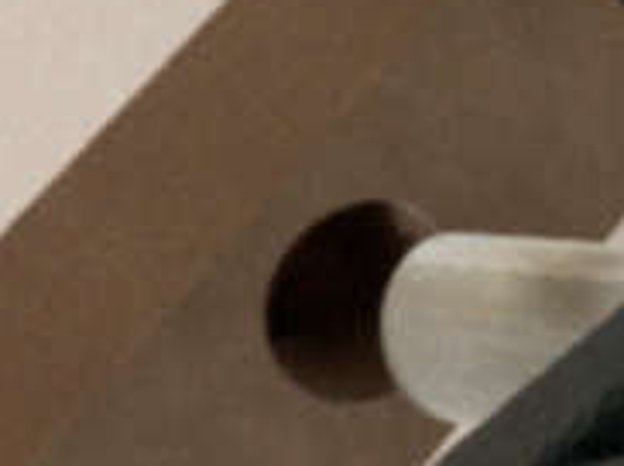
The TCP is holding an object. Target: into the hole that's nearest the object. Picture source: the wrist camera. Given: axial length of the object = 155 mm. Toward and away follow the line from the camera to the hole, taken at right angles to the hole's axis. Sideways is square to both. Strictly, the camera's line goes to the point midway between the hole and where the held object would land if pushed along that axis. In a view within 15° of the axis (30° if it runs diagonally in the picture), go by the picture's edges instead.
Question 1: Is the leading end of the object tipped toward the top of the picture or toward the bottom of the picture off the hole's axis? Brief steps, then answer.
Leading end at (455, 326)
10 mm back along its center line: (525, 336)
If it were straight, that would be at (521, 368)
The difference has a component of 29.0 px toward the top of the picture
At about 12.21 px/mm, that's 29.0 / 12.21 = 2.4 mm
Its tail end leans asin(2.4 / 10) = 14° that way, so its leading end points toward the bottom of the picture
Final answer: Down
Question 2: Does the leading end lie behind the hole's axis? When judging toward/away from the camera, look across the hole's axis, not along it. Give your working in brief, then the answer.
Leading end at (455, 326), hole at (362, 303)
Gap along the axis ≈ 25.5 mm
Pushed straight in, it lands at (319, 241)
Its miss has a component of 70.0 px toward the viewer
Scale that way ≈ 7.9 px/mm
Offset = 70.0 / 7.9 = 8.9 mm
Final answer: No
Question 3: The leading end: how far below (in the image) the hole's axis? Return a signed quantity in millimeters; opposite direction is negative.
-2.9
